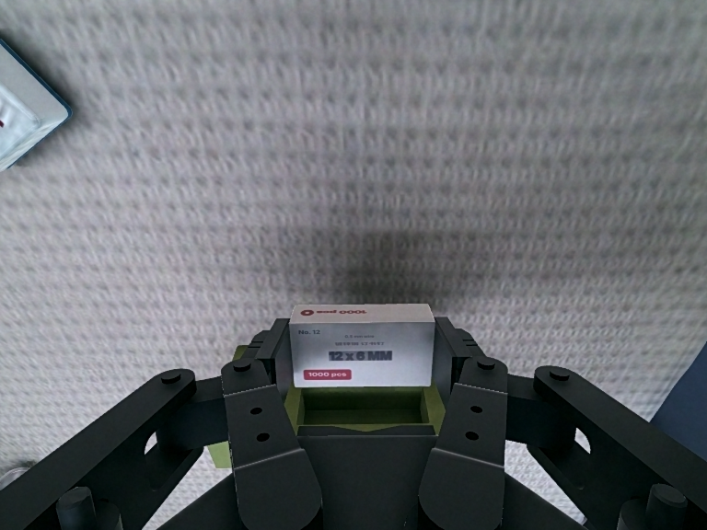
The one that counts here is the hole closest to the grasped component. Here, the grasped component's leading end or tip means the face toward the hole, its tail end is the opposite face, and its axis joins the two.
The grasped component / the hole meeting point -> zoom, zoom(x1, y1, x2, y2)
zoom(260, 240, 510, 490)
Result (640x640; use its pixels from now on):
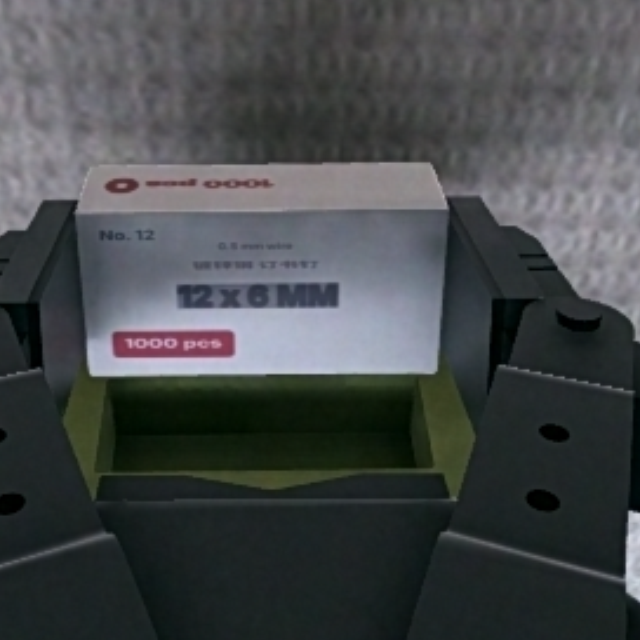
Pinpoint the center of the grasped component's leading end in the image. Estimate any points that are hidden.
(262, 345)
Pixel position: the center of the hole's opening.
(262, 421)
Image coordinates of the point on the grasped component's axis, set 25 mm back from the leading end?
(261, 213)
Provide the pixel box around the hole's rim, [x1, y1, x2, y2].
[93, 374, 435, 472]
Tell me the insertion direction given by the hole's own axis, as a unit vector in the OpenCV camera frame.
[0.02, 0.84, 0.55]
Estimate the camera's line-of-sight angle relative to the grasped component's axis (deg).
52 deg
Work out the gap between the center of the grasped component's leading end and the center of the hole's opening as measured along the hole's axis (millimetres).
27.3 mm
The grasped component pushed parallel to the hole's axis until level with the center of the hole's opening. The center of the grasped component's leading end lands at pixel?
(263, 446)
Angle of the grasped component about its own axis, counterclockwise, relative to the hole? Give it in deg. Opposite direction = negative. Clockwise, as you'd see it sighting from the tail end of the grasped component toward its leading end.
0
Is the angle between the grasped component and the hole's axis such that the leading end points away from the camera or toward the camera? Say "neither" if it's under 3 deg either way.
Toward
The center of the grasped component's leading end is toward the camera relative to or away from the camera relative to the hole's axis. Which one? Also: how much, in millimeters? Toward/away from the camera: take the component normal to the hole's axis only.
Toward, 5.3 mm
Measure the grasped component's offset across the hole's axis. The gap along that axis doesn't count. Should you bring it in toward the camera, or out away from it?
Out away from it
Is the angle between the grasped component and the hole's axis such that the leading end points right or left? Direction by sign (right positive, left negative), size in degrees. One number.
0
